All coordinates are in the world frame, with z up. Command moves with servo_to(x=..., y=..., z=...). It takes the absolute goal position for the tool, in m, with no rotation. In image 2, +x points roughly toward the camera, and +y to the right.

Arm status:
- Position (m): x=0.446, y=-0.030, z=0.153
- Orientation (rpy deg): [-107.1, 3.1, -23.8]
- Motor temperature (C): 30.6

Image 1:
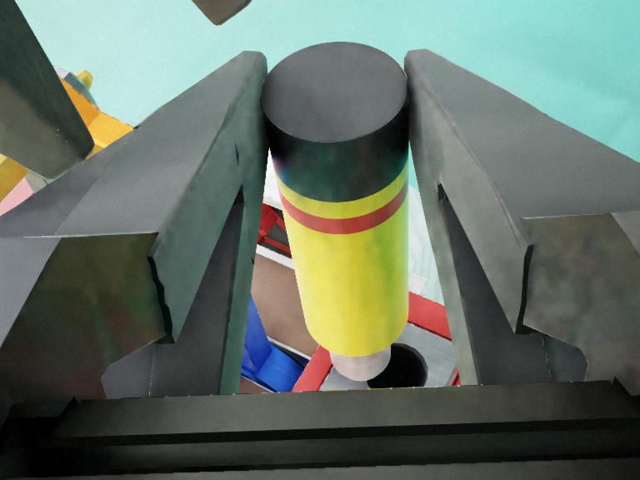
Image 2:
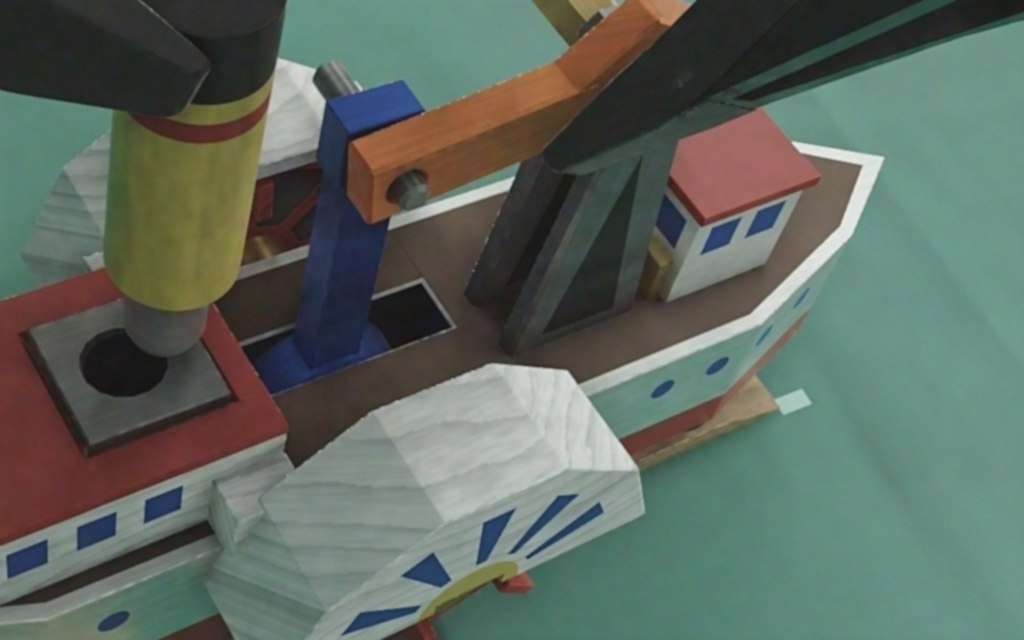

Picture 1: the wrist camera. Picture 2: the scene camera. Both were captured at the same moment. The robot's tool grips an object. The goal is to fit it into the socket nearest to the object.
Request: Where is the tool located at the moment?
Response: x=0.446, y=-0.030, z=0.153
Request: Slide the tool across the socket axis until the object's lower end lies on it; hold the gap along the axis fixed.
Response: servo_to(x=0.452, y=-0.035, z=0.153)
